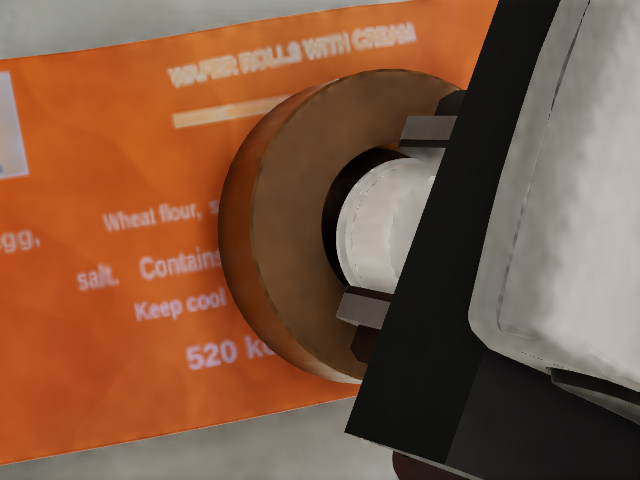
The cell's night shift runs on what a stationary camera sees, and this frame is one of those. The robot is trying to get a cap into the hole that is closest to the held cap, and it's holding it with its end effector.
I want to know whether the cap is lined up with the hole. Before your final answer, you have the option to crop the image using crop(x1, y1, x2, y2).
crop(280, 40, 600, 360)
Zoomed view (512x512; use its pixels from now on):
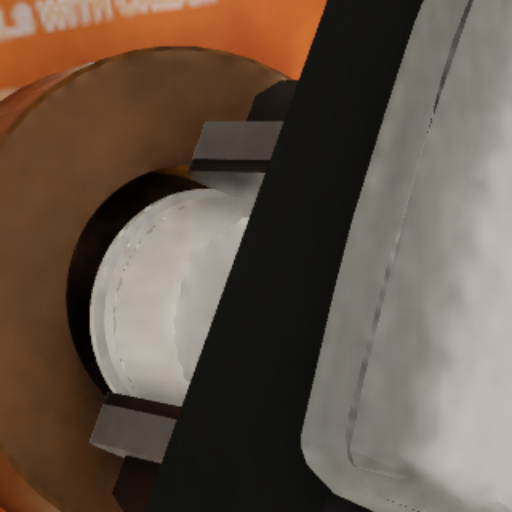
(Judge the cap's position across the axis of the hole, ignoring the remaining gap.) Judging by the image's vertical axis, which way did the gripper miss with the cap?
Down
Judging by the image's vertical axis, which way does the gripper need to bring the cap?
Up
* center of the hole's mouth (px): (190,298)
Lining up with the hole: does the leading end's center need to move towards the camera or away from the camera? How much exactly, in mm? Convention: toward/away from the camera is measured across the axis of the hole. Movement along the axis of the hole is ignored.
towards, 0.3 mm
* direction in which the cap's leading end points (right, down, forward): [-0.42, -0.06, 0.91]
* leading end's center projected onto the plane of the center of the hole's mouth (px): (195,312)
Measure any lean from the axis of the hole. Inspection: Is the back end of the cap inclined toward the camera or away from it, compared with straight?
The back end is inclined 2° away from the camera.
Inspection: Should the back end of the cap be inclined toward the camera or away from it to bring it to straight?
The back end should be inclined 2° toward the camera.
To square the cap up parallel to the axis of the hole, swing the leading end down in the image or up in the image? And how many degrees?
down, 6°
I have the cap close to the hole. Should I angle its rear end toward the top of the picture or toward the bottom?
Top
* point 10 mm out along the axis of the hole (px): (223,293)
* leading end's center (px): (202,312)
